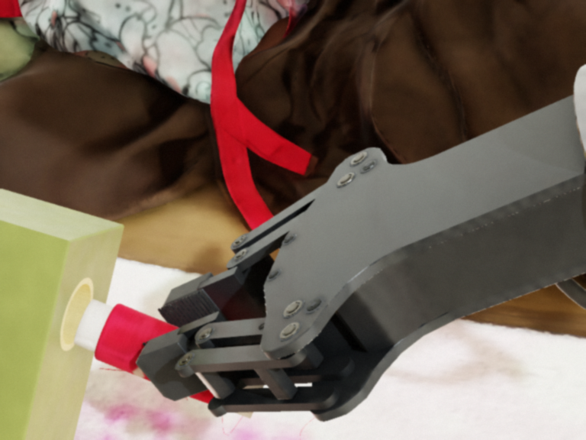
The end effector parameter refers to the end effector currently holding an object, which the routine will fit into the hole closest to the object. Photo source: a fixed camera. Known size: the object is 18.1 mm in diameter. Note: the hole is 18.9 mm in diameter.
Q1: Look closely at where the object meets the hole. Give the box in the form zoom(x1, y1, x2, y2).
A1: zoom(10, 170, 280, 440)
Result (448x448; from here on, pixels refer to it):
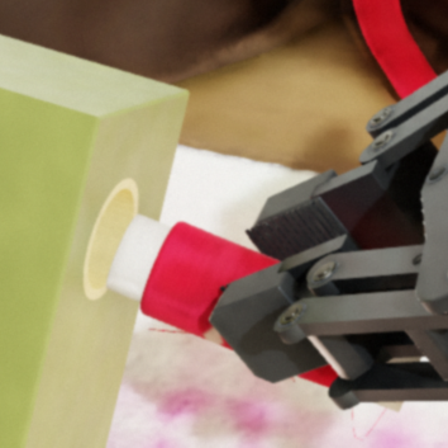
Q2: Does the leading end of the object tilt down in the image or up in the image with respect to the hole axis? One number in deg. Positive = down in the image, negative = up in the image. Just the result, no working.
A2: -5
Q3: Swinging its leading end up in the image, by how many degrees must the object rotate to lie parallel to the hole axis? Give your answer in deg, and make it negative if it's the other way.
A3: -5
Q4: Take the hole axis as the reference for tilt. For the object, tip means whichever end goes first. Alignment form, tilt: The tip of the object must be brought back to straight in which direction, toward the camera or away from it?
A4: The tip must be brought back 10° away from the camera.
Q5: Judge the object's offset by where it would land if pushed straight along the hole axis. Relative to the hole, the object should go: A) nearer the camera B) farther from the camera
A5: A
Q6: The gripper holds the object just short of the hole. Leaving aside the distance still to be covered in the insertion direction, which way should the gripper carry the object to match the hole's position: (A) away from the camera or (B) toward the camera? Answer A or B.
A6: B
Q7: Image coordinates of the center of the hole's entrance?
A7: [111, 239]
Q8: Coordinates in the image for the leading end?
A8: [122, 251]
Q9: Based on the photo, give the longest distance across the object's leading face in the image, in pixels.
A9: 82
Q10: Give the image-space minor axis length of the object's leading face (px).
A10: 11
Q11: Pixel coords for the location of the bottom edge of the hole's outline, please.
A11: [94, 289]
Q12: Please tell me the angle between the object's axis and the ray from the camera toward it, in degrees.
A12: 82
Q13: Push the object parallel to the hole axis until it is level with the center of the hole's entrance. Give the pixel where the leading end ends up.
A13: [110, 247]
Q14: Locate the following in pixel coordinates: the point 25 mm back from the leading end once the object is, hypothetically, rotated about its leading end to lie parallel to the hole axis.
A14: [250, 291]
